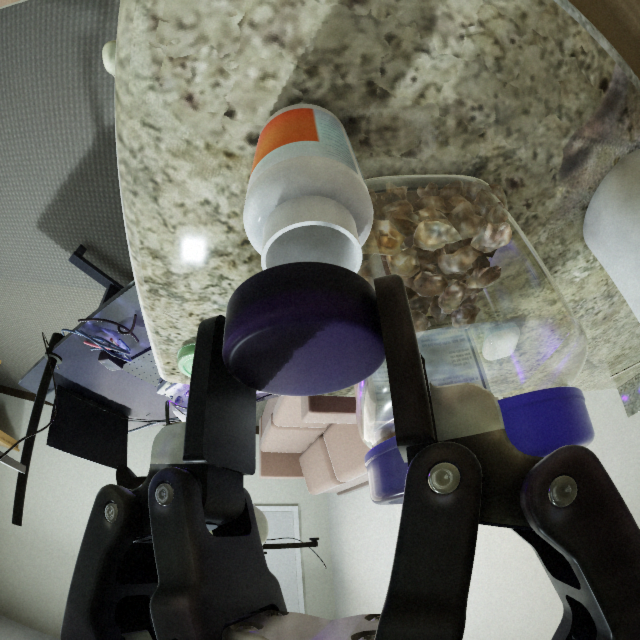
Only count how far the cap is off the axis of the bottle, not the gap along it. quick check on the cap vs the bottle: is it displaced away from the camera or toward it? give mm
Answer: toward the camera, 7.3 mm
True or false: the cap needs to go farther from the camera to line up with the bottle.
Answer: True
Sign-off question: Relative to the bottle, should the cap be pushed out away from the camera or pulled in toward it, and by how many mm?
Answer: Out away from the camera, 7.3 mm
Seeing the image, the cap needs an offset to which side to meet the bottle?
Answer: The right
